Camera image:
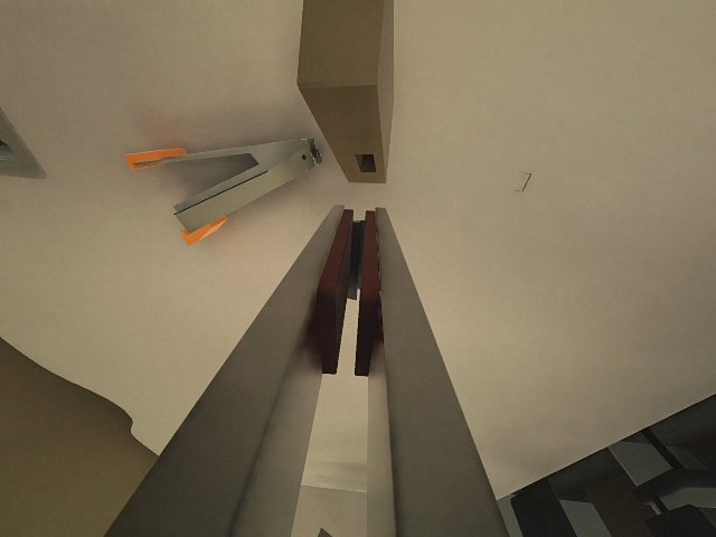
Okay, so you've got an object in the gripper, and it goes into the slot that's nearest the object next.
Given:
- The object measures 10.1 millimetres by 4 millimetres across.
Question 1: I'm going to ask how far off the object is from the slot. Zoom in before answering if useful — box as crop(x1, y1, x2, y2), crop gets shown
crop(230, 120, 460, 350)
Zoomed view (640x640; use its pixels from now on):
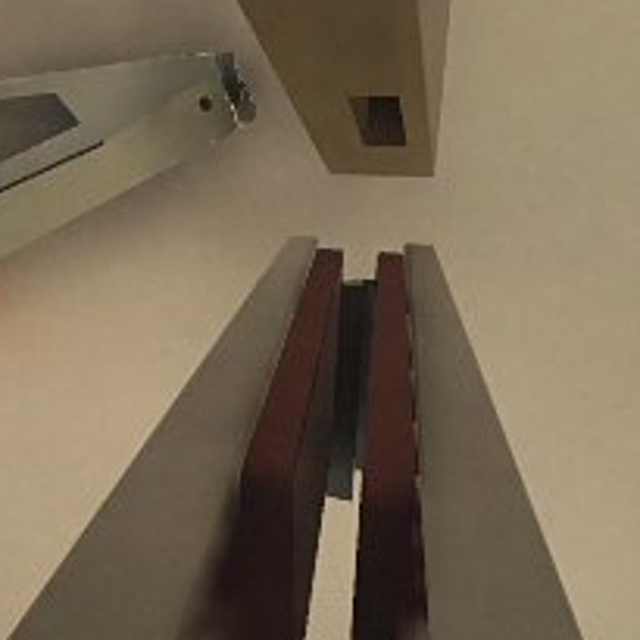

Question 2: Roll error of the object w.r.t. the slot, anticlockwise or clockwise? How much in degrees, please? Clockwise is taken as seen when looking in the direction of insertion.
anticlockwise, 8.1 deg

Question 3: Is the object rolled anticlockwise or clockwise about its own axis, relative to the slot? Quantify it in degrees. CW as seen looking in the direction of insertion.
anticlockwise, 8.1 deg

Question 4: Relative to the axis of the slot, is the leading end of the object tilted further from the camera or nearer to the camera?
nearer

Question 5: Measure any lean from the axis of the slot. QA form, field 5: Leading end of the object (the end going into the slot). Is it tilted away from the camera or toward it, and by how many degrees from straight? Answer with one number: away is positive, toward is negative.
-15.8°

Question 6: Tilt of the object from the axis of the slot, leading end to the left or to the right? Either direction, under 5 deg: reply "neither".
neither

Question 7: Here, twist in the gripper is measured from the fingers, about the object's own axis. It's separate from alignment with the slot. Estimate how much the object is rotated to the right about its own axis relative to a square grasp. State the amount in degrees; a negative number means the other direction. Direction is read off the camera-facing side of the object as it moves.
-17.1

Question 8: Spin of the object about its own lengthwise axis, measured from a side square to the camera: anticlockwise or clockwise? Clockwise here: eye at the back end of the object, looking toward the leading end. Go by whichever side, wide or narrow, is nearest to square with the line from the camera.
anticlockwise

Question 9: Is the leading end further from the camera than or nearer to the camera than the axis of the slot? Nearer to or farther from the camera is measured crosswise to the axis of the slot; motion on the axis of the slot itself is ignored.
further

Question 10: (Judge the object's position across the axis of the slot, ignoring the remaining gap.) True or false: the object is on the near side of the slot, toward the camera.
False
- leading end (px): (363, 281)
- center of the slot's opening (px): (379, 123)
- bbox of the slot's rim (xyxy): [347, 96, 407, 147]
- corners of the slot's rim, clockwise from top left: (347, 96), (398, 96), (407, 147), (364, 146)
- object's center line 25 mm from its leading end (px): (350, 476)
